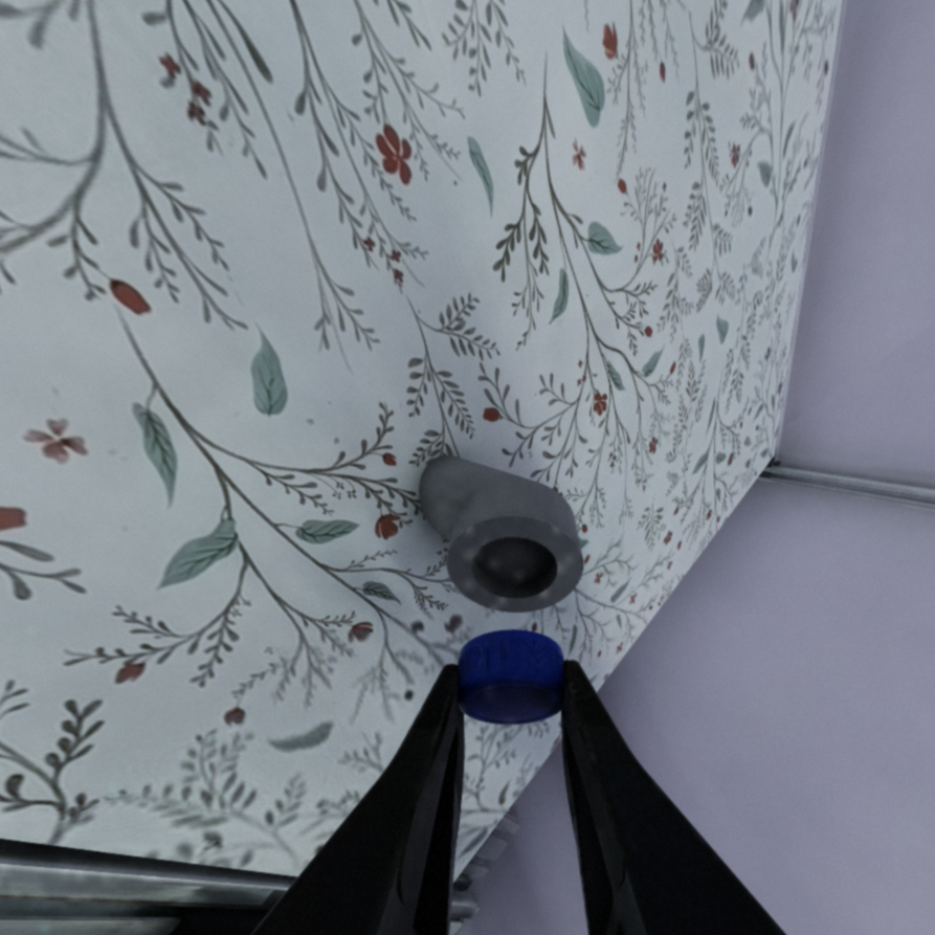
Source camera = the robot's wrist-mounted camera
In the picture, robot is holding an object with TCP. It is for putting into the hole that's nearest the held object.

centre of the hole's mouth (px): [514, 570]
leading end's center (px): [510, 658]
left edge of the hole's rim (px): [471, 568]
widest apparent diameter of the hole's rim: 86 px
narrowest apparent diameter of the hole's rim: 61 px
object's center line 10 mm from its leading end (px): [511, 695]
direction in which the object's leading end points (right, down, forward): [-0.01, -0.63, 0.78]
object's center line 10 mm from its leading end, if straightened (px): [509, 694]
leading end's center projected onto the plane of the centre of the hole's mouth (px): [514, 571]

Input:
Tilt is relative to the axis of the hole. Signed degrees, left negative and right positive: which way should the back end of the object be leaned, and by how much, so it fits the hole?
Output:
-4°

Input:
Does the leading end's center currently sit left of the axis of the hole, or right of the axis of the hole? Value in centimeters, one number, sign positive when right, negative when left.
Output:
0.00

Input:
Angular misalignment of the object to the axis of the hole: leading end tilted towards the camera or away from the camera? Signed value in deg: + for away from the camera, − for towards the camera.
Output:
-2

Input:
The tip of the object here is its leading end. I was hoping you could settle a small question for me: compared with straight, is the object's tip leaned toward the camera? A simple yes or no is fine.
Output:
Yes
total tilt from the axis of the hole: 4°
